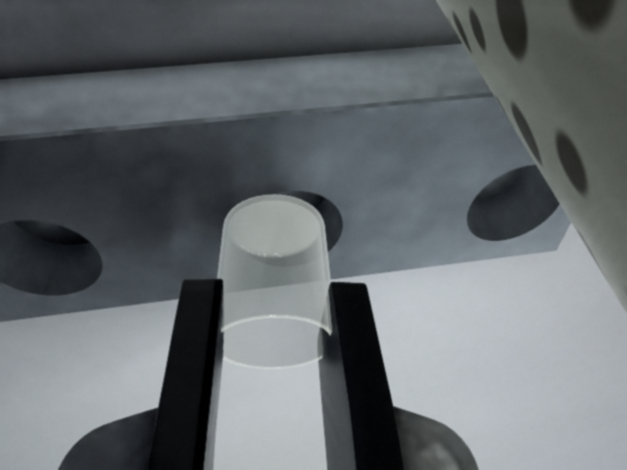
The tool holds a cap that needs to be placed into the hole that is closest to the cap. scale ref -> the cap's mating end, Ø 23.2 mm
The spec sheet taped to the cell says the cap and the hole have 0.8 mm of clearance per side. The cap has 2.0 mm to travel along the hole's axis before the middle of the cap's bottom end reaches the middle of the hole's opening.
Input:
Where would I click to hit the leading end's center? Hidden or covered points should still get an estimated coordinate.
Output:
[274, 226]

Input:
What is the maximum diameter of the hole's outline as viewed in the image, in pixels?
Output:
105 px

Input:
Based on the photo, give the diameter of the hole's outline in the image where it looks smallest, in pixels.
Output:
74 px

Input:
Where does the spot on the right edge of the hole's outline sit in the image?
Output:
[342, 223]

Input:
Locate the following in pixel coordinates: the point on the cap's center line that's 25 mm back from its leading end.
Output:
[274, 326]

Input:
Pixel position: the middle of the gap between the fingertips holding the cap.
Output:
[273, 308]

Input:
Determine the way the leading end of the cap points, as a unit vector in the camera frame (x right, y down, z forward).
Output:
[-0.05, -0.79, 0.61]

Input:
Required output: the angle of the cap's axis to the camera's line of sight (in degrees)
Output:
51°

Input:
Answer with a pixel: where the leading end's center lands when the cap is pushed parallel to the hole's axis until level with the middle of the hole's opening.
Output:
[273, 220]

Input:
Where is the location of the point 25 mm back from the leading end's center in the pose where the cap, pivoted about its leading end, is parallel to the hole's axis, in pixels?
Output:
[286, 316]

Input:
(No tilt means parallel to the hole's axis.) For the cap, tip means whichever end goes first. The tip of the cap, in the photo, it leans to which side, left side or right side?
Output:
right

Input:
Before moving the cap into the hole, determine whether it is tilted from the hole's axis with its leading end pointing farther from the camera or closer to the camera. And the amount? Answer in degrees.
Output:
Closer, 7°

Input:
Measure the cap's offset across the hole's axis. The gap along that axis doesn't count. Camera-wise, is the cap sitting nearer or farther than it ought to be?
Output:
nearer

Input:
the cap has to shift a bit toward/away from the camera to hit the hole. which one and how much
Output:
away, 4 mm

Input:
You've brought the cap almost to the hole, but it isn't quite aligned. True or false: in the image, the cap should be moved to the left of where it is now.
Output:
False

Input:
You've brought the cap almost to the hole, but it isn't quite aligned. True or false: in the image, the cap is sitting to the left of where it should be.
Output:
True

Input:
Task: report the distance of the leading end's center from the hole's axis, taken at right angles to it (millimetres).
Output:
6 mm
